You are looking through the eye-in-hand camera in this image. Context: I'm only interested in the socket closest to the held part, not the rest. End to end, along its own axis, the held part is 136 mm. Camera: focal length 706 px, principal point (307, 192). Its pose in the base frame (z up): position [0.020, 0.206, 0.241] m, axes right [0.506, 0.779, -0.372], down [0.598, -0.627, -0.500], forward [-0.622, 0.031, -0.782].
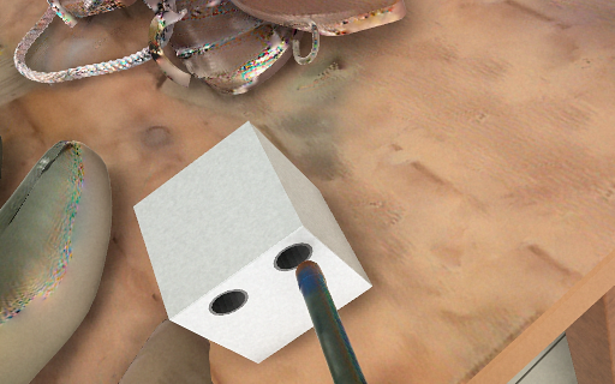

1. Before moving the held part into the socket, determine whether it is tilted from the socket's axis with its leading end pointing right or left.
right
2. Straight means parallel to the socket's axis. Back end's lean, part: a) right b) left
b
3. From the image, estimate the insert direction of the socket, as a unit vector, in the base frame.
[-0.99, 0.16, 0.00]
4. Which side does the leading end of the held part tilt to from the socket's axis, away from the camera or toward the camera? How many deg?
18 degrees away
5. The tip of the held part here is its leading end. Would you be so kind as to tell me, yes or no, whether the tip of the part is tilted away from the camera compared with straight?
Yes
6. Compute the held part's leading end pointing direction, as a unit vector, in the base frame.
[-0.94, 0.16, -0.31]
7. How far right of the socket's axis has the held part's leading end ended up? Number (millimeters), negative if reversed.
2.3
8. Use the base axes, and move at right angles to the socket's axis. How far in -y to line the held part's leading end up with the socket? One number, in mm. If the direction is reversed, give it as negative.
2.6
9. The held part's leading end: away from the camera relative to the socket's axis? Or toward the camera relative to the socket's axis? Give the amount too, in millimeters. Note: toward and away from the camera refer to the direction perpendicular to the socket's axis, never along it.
2.3 mm toward
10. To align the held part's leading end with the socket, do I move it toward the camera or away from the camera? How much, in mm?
2.3 mm away
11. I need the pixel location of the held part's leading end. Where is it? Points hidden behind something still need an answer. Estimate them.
(306, 268)
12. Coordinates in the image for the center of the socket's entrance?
(293, 257)
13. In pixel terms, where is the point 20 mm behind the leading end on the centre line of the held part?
(321, 308)
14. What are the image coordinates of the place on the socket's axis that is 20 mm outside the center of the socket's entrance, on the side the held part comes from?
(316, 305)
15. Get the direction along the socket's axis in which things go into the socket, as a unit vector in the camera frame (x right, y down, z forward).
[-0.38, -0.69, 0.62]
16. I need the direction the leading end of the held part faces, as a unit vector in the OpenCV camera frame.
[-0.23, -0.50, 0.83]
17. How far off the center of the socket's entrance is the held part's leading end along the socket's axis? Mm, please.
7.6 mm
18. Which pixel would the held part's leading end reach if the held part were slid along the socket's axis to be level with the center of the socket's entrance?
(297, 250)
